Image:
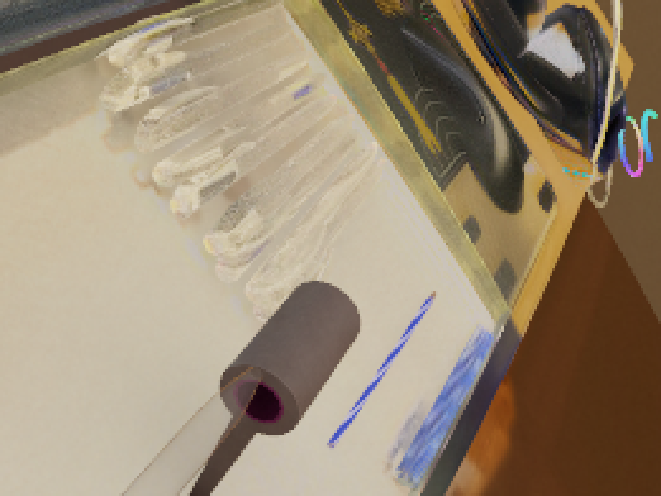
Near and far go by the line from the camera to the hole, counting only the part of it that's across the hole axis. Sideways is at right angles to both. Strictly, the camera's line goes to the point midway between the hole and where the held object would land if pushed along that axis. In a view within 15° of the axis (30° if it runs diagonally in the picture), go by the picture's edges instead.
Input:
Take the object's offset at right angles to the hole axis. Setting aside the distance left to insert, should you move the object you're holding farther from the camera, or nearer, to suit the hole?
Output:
Farther

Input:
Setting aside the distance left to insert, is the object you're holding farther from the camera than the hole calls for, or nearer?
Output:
Nearer

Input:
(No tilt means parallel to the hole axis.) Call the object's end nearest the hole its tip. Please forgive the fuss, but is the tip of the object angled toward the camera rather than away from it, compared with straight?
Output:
Yes
